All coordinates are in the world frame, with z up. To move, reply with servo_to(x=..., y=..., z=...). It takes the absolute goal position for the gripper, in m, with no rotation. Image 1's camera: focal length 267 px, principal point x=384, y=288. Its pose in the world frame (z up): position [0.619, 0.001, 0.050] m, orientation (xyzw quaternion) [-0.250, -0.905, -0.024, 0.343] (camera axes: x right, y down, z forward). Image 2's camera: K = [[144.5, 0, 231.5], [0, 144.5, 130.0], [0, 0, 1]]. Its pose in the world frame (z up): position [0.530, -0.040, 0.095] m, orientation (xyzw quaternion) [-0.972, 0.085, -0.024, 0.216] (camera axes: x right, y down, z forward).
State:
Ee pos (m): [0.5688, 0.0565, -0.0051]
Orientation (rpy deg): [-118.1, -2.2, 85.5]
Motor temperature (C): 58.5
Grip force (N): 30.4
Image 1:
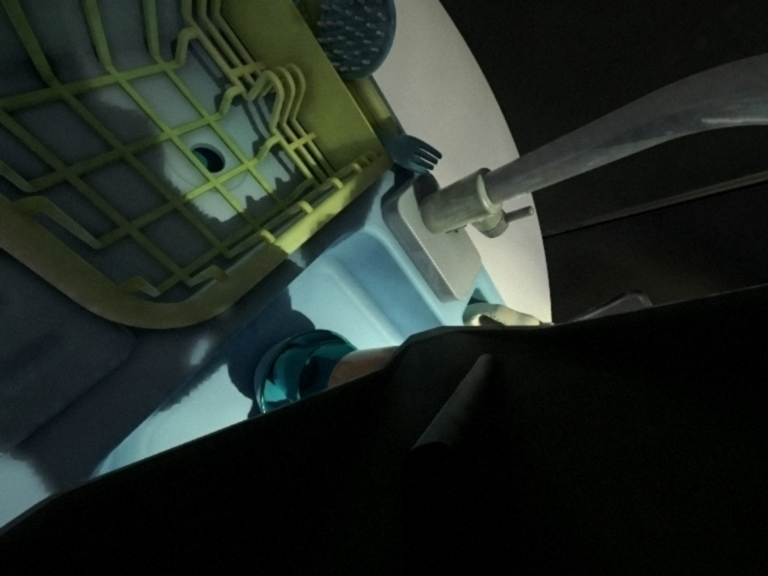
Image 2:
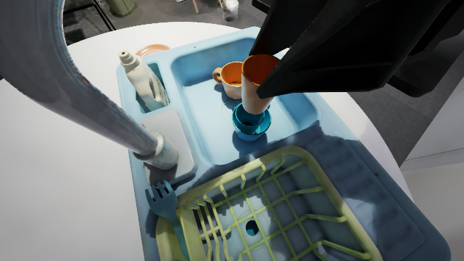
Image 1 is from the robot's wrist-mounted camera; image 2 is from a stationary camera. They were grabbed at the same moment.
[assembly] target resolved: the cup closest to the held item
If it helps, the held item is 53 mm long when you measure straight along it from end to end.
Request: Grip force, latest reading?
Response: 30.4 N
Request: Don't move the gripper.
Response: servo_to(x=0.5688, y=0.0565, z=-0.0051)
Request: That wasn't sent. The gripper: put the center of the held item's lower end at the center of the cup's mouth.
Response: servo_to(x=0.5671, y=0.0597, z=-0.0309)
